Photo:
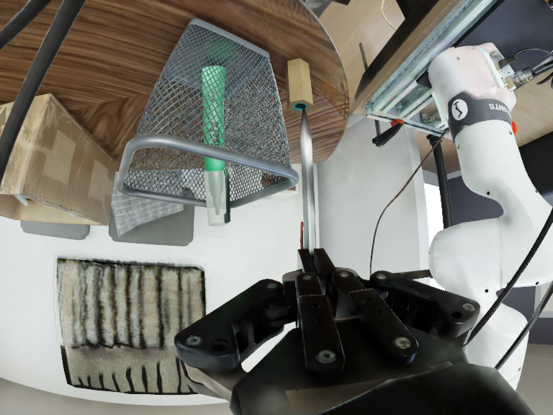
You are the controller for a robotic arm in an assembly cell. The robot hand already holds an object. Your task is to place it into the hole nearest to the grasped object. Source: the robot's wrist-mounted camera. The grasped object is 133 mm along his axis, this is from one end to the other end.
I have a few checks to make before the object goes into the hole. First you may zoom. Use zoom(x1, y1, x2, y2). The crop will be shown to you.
zoom(260, 80, 360, 180)
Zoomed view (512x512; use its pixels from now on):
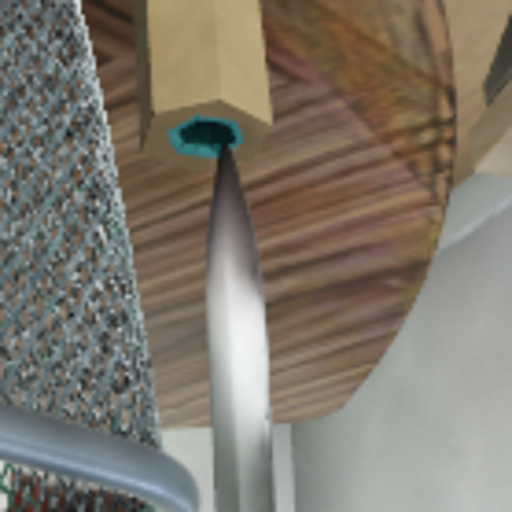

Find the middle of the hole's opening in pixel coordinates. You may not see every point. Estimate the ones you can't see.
[205, 137]

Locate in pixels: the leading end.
[225, 145]

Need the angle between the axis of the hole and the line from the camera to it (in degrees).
56 deg

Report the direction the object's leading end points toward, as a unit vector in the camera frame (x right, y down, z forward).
[-0.02, -0.99, 0.11]

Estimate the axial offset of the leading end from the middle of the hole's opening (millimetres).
2.2 mm

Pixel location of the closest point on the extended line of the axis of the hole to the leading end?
[206, 149]

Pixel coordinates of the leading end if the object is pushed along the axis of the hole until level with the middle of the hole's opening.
[223, 133]

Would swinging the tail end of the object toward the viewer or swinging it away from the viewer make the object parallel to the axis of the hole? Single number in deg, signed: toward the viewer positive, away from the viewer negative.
5

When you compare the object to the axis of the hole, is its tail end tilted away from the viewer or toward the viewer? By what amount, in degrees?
away, 5 deg

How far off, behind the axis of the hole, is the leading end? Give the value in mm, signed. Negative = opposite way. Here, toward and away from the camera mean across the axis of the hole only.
-0.8

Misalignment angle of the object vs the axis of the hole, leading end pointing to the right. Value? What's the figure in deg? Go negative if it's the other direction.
1

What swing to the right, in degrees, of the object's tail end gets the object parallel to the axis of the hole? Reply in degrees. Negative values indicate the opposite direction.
1
